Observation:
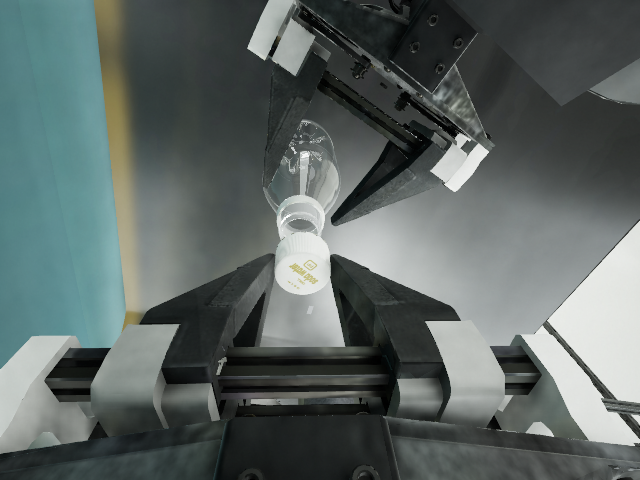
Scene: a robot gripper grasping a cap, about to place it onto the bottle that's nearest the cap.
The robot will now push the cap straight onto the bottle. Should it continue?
No. Move the cap 1.9 mm to the left and 4.2 mm toward the viewer. Then guide it straight on.
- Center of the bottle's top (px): x=300, y=235
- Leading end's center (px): x=302, y=253
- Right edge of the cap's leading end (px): x=329, y=254
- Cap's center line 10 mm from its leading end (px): x=302, y=264
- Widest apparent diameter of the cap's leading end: 54 px
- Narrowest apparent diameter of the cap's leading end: 43 px
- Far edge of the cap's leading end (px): x=302, y=274
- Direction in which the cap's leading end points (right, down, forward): [-0.05, -0.55, 0.83]
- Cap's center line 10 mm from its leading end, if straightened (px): x=302, y=264
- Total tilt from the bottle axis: 2°
